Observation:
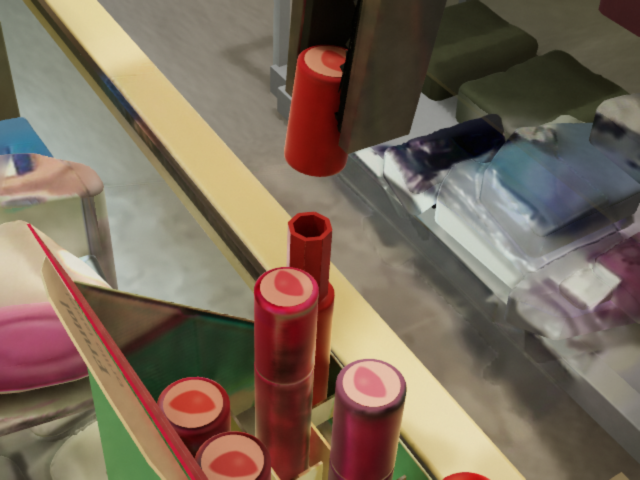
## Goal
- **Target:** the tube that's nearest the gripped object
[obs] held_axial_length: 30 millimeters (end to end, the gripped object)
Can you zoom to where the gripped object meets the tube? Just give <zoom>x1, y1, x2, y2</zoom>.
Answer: <zoom>230, 10, 510, 290</zoom>
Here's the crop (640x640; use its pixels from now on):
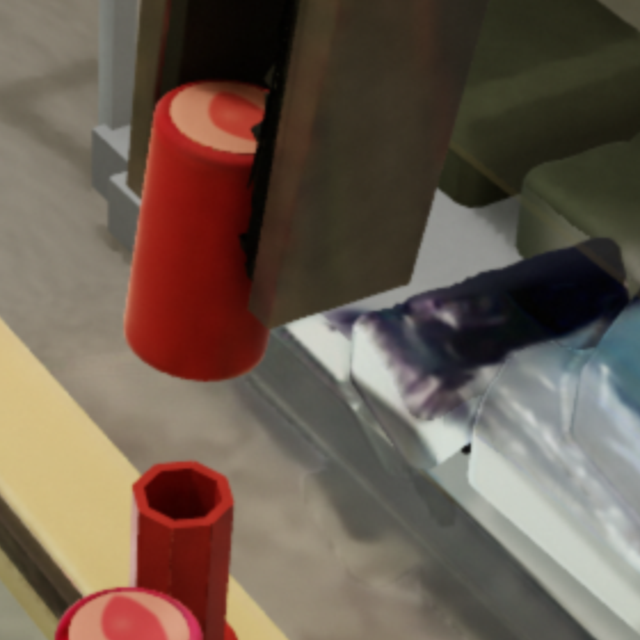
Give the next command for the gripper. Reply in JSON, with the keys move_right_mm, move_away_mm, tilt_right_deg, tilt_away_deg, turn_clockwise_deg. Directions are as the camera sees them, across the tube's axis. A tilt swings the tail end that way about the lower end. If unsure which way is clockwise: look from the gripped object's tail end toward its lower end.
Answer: {"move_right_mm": -0.5, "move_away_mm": 0.4, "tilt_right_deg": -6, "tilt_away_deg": 0, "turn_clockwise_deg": 0}
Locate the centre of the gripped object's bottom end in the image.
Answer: (194, 337)
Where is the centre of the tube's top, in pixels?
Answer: (183, 493)
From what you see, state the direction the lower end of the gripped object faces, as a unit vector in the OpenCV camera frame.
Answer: [-0.14, 0.73, 0.67]
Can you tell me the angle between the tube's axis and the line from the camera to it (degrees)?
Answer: 48°
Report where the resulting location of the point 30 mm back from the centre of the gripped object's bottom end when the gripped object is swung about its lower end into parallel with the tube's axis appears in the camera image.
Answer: (205, 116)
